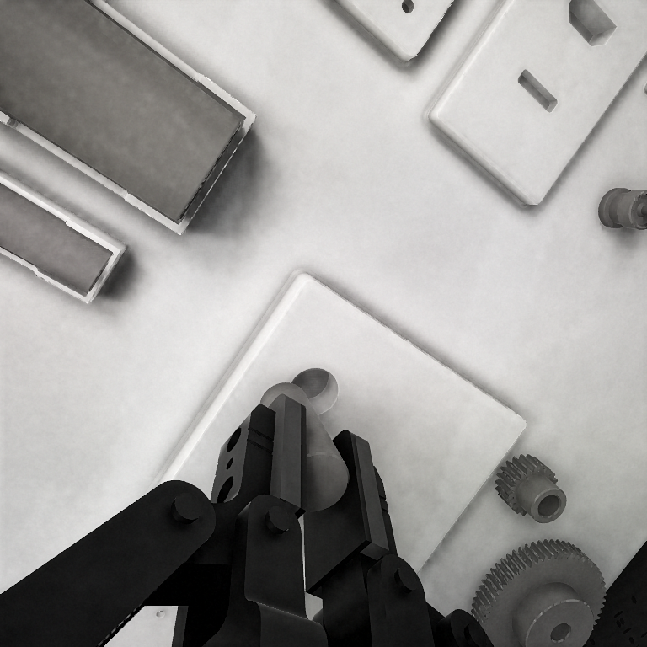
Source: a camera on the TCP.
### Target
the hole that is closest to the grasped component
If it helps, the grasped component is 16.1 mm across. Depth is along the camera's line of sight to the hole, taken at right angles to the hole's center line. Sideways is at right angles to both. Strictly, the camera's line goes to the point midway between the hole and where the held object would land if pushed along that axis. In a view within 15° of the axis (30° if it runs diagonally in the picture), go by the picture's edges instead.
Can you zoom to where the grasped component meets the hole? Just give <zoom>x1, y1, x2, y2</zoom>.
<zoom>180, 340, 390, 550</zoom>
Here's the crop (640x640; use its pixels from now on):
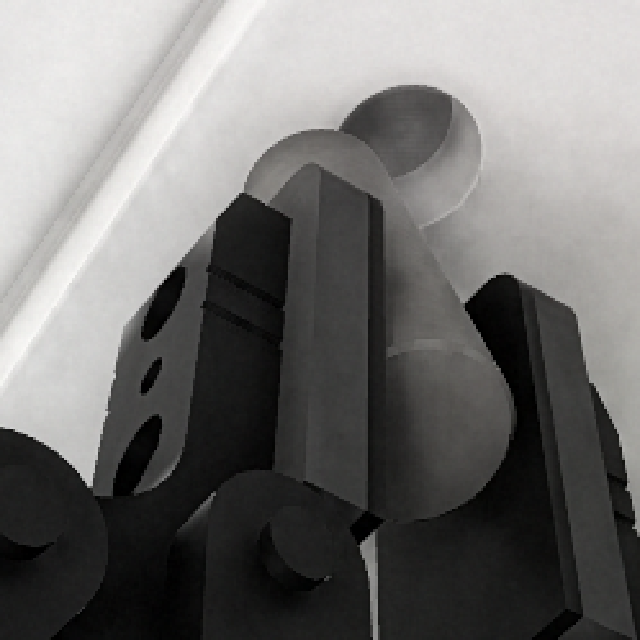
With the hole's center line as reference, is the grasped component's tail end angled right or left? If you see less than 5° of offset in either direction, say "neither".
neither
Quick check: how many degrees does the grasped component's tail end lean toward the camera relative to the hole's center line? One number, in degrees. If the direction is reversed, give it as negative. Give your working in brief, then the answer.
Leading end at (315, 197)
30 mm back along its center line: (370, 324)
If it were straight, that would be at (367, 333)
The difference has a component of 6.4 px toward the camera
At about 9.68 px/mm, that's 6.4 / 9.68 = 0.7 mm
Its tail end leans asin(0.7 / 30) = 1° that way, so its leading end points away from the camera
Answer: 1
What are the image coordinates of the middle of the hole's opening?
(407, 158)
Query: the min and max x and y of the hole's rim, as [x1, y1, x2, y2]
[331, 86, 480, 228]
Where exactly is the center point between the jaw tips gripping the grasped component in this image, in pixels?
(379, 353)
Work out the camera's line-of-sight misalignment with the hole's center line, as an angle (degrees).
26
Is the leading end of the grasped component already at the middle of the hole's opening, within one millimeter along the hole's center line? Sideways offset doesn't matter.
yes
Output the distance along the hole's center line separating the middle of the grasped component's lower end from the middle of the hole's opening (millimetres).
0.5
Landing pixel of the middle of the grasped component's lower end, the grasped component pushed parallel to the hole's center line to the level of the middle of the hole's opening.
(314, 195)
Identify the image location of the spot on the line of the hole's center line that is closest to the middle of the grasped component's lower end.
(408, 160)
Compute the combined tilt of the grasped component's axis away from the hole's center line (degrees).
2
